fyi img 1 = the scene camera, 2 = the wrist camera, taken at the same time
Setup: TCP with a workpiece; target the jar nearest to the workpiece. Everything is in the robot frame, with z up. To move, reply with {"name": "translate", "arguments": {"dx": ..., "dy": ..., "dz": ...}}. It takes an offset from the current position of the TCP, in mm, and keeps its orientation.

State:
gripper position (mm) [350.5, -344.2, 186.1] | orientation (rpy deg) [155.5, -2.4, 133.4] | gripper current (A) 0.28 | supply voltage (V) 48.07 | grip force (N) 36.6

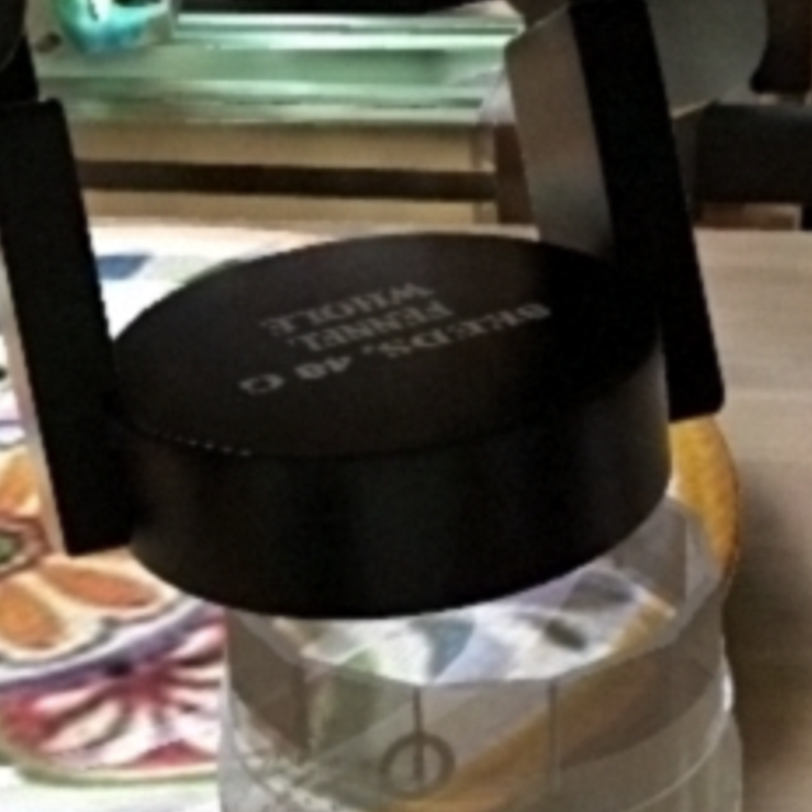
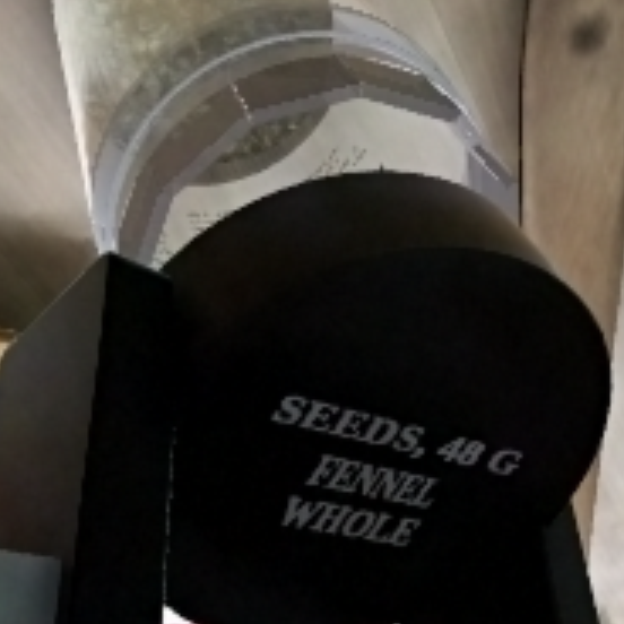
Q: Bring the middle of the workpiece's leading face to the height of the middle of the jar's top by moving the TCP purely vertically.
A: {"name": "translate", "arguments": {"dx": 0.0, "dy": 0.0, "dz": -4.6}}
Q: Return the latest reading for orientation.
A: [155.5, -2.4, 133.4]
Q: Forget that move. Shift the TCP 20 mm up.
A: {"name": "translate", "arguments": {"dx": 0.0, "dy": 0.0, "dz": 20.0}}
